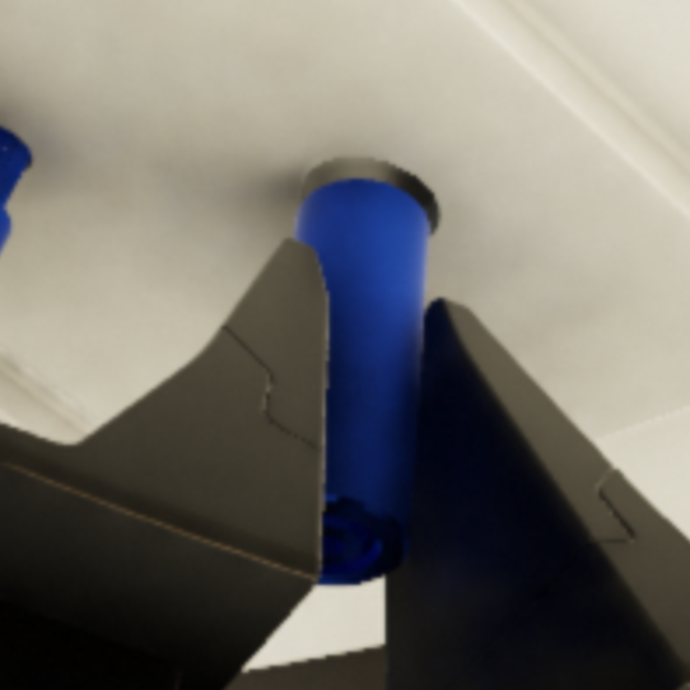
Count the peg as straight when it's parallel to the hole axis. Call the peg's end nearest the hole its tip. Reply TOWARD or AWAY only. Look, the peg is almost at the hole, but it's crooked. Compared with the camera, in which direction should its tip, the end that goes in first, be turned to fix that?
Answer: TOWARD

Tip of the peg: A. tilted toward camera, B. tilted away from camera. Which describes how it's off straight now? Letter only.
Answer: B

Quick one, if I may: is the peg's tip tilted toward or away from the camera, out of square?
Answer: Away

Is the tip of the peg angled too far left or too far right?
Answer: Too far left

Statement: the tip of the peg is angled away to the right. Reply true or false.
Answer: false
